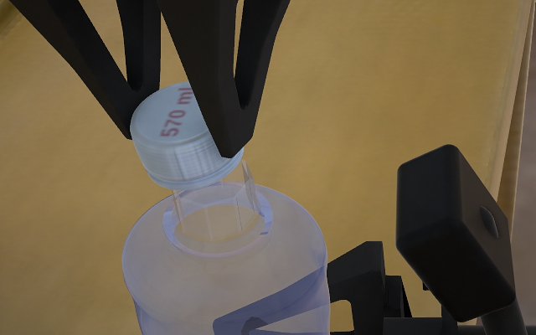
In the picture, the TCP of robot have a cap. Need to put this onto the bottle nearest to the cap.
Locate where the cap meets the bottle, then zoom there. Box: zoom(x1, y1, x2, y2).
zoom(100, 60, 280, 240)
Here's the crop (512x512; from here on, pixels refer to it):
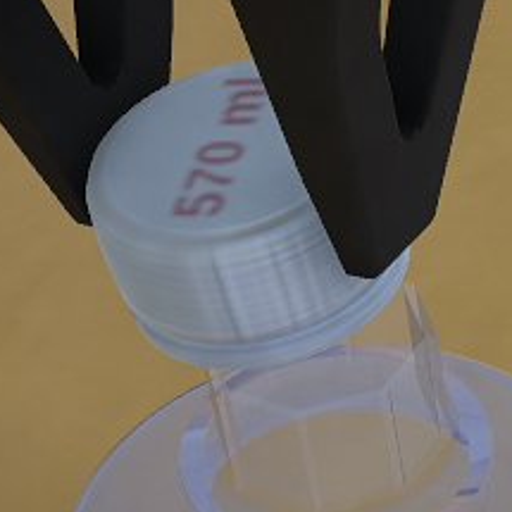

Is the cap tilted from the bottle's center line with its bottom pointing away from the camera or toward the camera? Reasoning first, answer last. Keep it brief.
If it were straight, the cap would be seen about 53° from end-on
It's seen about 51° from end-on
Its upper end leans 53 - 51 = 2° toward the camera, so its bottom points away from the camera
Answer: away

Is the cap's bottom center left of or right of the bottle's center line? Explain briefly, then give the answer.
Bottom at (271, 272), bottle at (316, 337)
Gap along the axis ≈ 9.9 mm
Pushed straight on, it lands at (284, 341)
Its miss has a component of 32.4 px left
Scale that way ≈ 8.81 px/mm
Offset = 32.4 / 8.81 = 3.7 mm
Answer: left

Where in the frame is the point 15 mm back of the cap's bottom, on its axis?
(238, 170)

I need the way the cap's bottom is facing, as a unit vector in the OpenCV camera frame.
[0.19, 0.73, 0.66]

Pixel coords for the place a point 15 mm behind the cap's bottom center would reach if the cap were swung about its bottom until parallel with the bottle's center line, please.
(250, 164)
